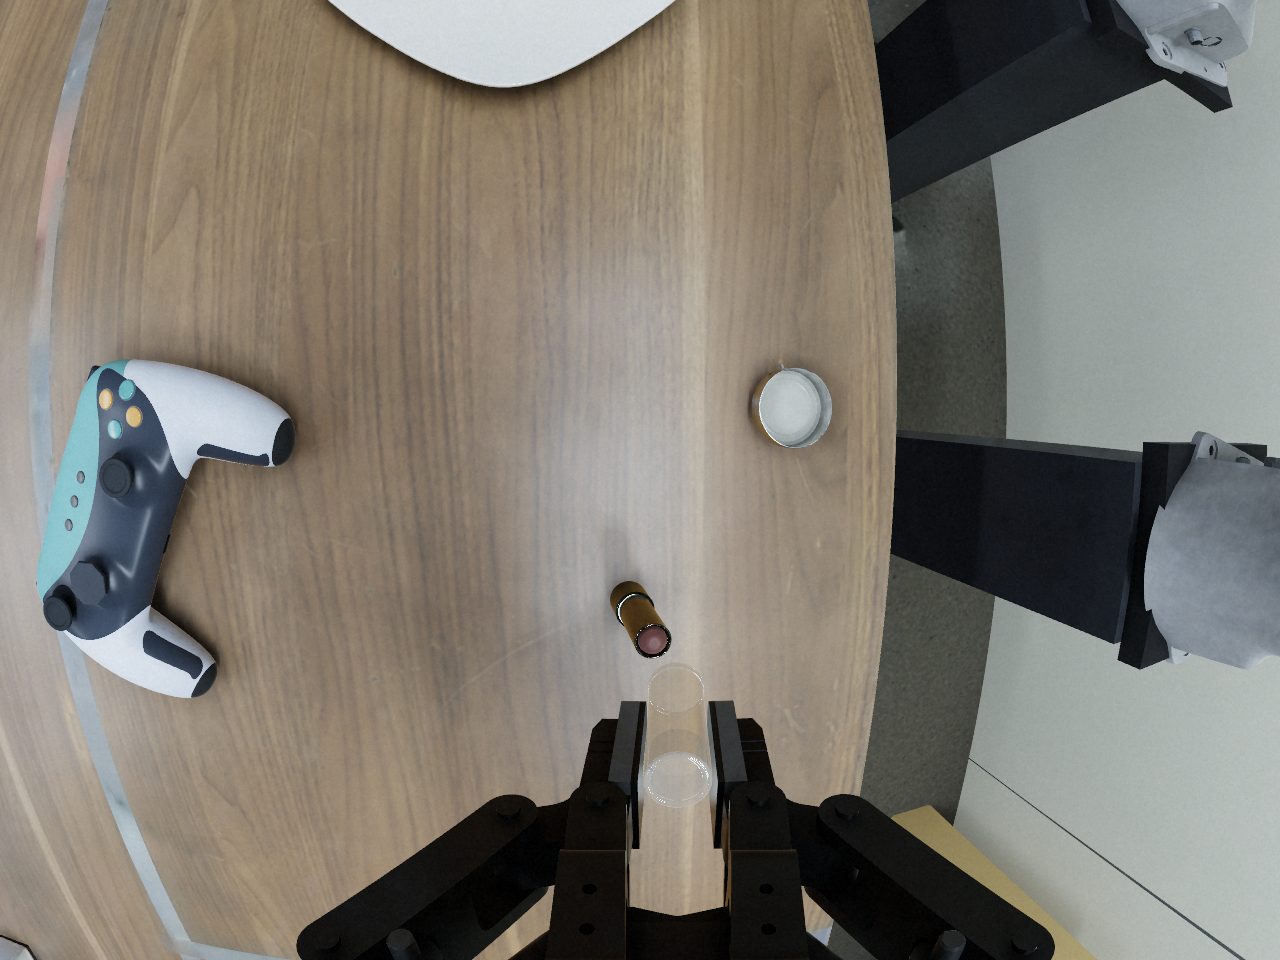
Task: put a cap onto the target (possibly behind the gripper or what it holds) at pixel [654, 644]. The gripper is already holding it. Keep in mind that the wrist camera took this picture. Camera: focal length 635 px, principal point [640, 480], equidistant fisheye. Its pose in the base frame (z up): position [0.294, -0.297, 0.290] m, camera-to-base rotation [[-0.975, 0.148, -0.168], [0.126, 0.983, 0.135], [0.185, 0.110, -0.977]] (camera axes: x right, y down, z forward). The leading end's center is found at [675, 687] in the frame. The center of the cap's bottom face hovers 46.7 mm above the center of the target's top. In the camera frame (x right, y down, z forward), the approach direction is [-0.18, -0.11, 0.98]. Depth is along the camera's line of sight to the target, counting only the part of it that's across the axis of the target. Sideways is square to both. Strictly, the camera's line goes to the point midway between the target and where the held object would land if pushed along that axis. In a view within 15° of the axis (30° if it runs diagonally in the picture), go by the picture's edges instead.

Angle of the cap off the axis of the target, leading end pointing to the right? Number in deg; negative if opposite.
+12
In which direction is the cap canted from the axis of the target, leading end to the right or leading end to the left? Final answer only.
Right
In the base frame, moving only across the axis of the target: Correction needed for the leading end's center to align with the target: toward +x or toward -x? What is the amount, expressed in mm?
-x, 3 mm
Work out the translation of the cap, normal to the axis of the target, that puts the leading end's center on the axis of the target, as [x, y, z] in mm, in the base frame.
[-2.7, 3.2, 0.0]
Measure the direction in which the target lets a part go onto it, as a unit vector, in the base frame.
[0.00, 0.00, -1.00]
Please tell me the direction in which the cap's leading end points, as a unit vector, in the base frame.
[-0.23, 0.00, -0.97]
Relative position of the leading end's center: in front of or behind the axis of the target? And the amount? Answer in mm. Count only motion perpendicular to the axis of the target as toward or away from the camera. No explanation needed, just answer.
In front, 4 mm
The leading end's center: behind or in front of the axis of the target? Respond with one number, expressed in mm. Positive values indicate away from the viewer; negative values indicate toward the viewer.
-4
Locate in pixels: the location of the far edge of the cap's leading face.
[688, 709]
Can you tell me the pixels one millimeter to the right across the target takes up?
2.6
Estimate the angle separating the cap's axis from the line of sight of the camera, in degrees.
27°
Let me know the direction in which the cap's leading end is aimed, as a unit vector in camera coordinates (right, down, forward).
[0.04, -0.14, 0.99]
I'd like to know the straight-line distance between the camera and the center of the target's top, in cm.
25.0 cm
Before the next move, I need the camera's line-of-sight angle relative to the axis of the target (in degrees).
24°
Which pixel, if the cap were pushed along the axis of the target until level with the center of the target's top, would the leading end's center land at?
[647, 637]
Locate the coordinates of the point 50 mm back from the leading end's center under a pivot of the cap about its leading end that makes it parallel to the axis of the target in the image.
[723, 768]
